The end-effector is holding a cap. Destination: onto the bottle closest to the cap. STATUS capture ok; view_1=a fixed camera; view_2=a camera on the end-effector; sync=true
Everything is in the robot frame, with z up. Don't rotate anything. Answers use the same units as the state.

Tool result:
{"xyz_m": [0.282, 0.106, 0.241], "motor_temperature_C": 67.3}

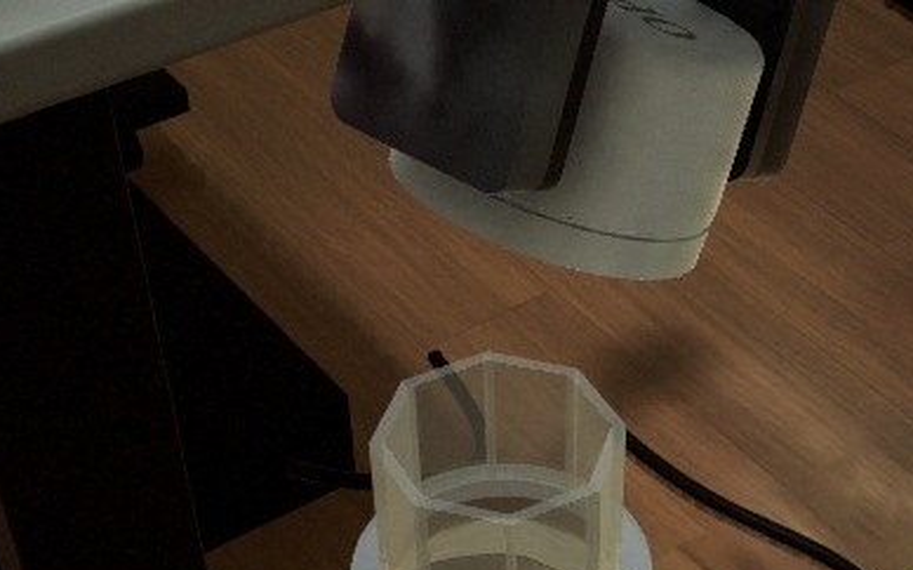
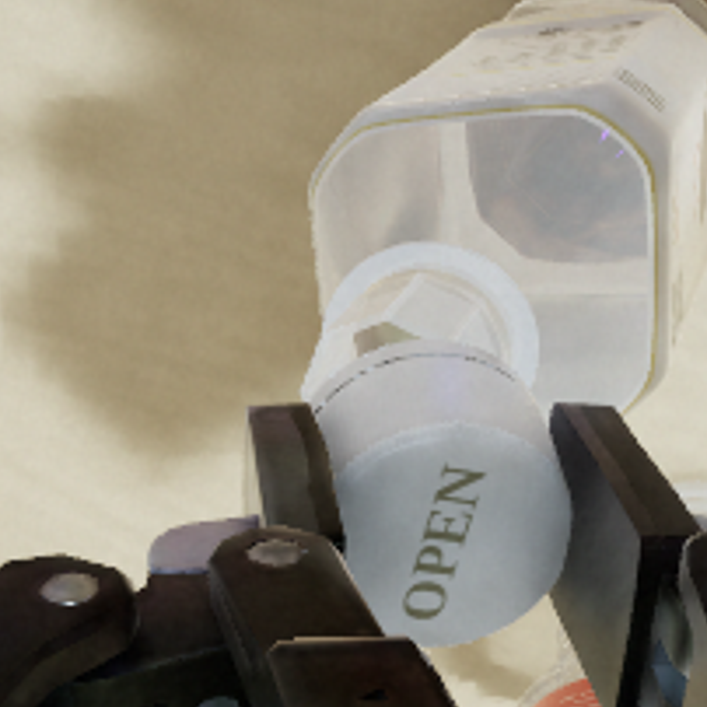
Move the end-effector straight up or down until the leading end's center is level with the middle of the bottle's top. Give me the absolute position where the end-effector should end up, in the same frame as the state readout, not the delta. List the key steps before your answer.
Now at [0.282, 0.106, 0.241]
Move by [0.000, 0.000, -0.021]
x: 0.282 + 0.000 = 0.282
y: 0.106 + 0.000 = 0.106
z: 0.241 - 0.021 = 0.220
Final answer: [0.282, 0.106, 0.220]
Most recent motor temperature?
67.3 C
